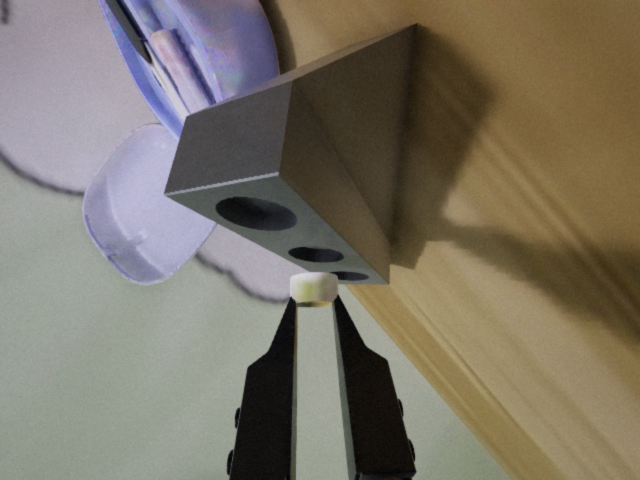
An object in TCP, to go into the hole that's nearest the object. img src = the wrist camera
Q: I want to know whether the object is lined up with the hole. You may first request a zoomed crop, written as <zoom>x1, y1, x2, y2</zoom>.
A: <zoom>280, 220, 380, 320</zoom>
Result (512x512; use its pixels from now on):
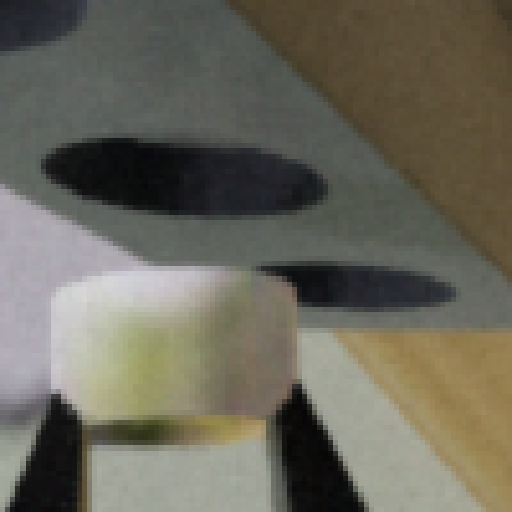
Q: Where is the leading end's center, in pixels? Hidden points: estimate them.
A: [173, 296]
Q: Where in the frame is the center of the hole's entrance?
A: [184, 181]
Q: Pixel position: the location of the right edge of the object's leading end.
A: [294, 292]
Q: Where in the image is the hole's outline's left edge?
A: [41, 168]
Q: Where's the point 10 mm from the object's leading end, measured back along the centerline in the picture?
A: [178, 421]
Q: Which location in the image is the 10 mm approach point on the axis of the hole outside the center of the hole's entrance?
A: [174, 300]
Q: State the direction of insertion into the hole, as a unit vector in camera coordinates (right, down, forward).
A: [0.08, -0.94, 0.32]
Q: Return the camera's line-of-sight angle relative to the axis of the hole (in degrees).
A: 74 deg
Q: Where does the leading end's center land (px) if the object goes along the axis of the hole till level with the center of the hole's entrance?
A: [183, 182]
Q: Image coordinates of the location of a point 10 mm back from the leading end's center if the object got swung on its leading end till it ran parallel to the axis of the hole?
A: [163, 421]
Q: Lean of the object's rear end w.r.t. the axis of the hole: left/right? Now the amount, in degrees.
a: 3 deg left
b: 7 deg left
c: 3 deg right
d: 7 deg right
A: d
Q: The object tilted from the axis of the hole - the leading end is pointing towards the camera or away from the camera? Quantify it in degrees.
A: Away, 2 deg
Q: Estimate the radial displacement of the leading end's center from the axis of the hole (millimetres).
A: 0.4 mm
